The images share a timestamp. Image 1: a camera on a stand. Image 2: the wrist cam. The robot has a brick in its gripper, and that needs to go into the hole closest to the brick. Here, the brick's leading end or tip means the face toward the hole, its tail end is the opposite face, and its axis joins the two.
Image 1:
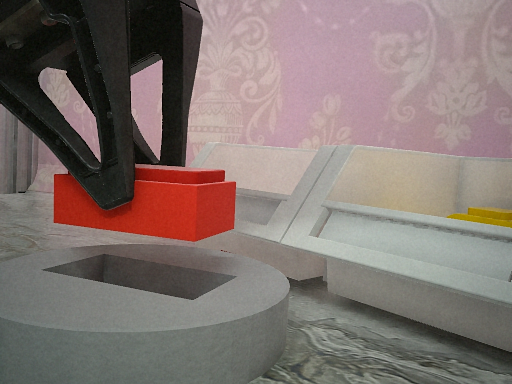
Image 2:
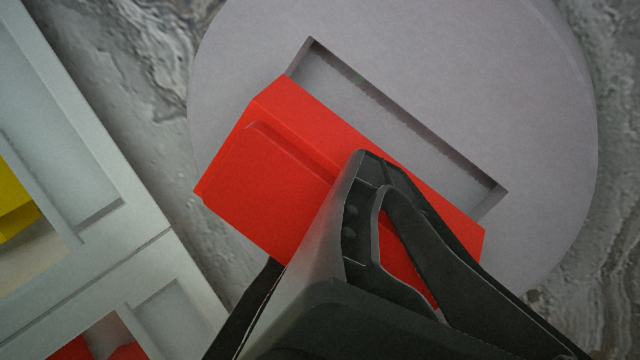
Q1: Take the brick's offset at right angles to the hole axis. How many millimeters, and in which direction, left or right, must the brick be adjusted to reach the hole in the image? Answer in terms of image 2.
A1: 1 mm, right

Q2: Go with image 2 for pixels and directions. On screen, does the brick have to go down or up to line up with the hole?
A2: Up

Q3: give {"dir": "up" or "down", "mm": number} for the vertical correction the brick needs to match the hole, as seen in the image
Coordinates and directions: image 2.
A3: {"dir": "up", "mm": 1}
